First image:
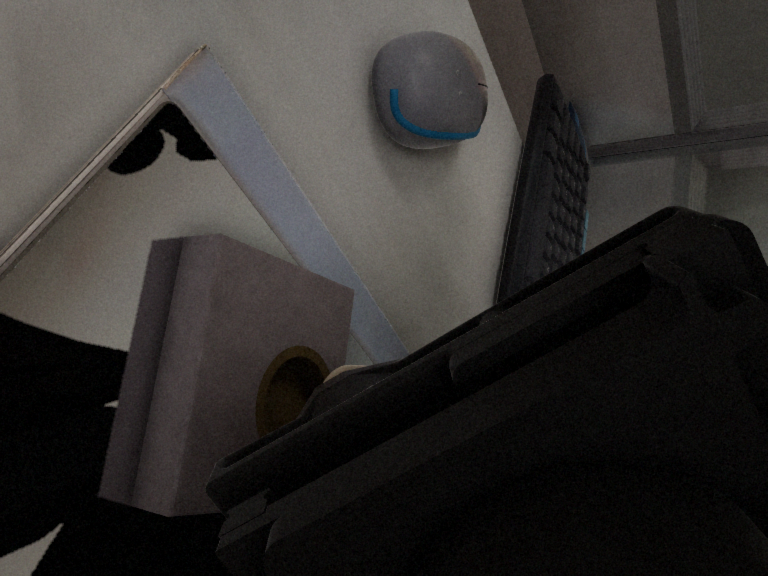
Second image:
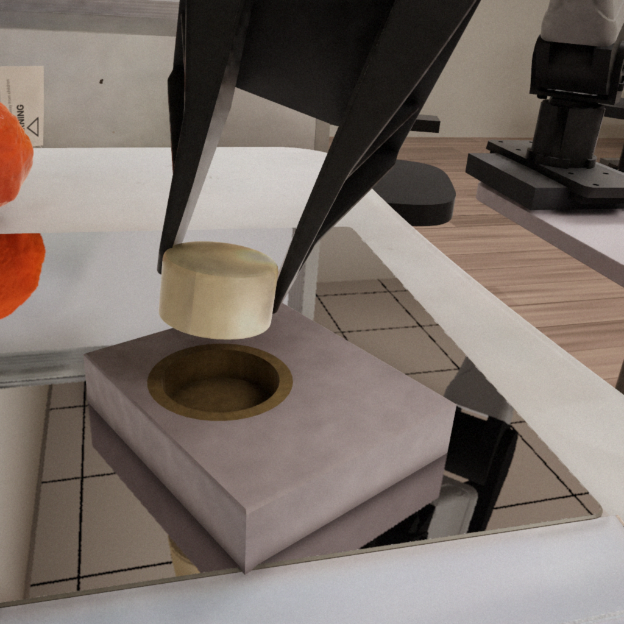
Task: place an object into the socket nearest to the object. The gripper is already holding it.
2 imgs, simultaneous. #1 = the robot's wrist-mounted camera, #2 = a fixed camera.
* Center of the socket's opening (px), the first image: x=297, y=403
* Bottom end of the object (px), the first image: x=346, y=409
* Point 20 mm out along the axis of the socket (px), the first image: x=343, y=408
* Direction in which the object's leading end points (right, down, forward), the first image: [-0.76, 0.05, 0.64]
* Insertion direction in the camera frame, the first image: [-0.84, 0.02, 0.54]
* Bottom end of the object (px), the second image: x=215, y=316
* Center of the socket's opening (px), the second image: x=221, y=378
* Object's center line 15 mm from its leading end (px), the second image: x=221, y=263
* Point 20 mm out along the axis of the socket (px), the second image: x=221, y=315
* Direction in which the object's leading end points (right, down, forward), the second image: [-0.16, 0.92, 0.35]
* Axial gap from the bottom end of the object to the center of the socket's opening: 20.2 mm
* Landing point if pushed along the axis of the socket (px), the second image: x=215, y=380
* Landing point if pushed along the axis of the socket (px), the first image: x=300, y=404
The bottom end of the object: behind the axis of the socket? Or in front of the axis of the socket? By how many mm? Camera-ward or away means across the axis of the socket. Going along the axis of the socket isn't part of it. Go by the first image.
Behind, 1.9 mm
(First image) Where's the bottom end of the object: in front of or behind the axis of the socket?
Behind
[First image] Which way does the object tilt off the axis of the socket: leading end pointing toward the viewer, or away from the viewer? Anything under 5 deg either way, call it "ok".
Away
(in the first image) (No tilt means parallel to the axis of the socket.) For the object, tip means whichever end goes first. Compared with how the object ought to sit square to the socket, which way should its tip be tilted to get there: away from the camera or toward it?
Toward it
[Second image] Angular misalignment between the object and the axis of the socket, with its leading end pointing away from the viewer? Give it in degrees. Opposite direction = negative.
-4
